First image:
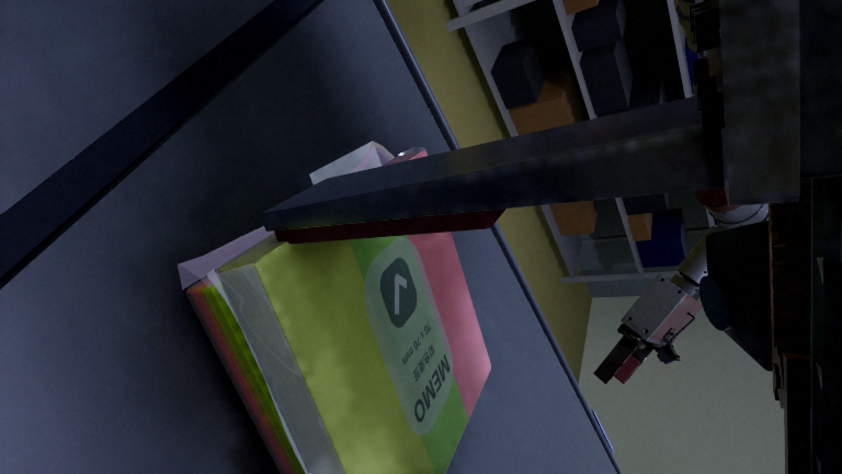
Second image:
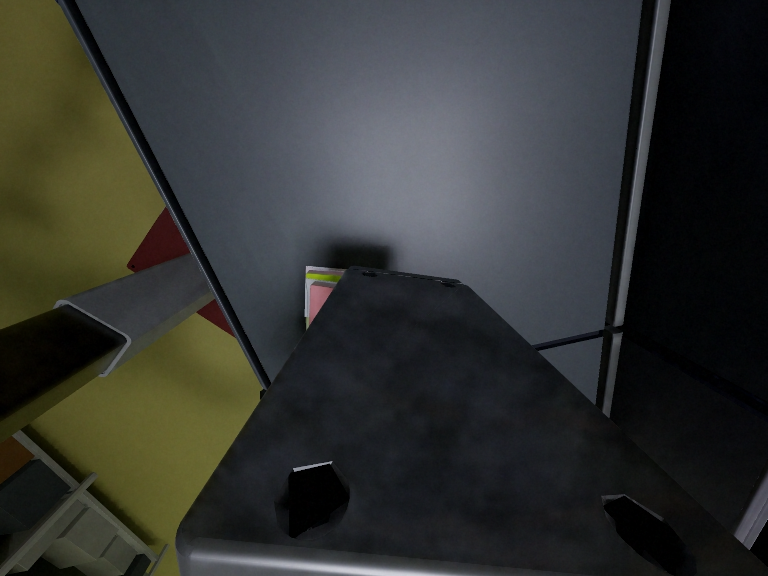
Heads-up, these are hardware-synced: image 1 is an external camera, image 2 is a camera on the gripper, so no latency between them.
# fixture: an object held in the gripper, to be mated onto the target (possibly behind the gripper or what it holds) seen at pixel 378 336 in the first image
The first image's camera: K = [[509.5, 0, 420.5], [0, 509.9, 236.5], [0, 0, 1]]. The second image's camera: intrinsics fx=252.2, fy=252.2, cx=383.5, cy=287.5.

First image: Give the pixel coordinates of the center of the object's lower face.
(381, 336)

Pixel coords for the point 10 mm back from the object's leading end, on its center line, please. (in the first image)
(414, 335)

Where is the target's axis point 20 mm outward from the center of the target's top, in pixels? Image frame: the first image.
(438, 337)

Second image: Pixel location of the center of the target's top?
(353, 321)

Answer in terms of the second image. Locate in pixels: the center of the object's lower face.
(359, 330)

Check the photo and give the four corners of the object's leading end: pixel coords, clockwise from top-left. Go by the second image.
(306, 276), (423, 293), (406, 377), (304, 363)

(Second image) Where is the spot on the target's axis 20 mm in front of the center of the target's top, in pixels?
(351, 335)

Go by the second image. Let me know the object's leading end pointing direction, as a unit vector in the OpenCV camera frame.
[0.05, -0.35, 0.94]

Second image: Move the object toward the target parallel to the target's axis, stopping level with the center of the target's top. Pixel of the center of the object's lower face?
(360, 326)

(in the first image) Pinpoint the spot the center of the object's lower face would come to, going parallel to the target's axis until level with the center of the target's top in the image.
(362, 336)

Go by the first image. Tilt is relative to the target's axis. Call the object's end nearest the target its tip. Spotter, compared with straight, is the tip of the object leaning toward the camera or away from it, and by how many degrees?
Toward the camera, 5°

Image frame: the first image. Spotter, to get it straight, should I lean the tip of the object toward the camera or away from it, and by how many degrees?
Away from the camera, 5°

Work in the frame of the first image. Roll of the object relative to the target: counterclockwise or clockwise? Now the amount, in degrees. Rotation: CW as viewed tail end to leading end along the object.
Clockwise, 2 degrees

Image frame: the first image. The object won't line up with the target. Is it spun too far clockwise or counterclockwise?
It's spun 2° too far clockwise.

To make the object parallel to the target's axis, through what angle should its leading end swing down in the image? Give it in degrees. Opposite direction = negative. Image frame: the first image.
-3

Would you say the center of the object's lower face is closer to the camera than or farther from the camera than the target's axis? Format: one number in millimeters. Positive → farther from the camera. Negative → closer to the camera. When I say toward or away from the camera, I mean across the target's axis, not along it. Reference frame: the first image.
-7

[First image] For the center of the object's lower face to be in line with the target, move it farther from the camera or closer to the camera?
Farther

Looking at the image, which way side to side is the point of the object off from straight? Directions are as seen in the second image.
Right
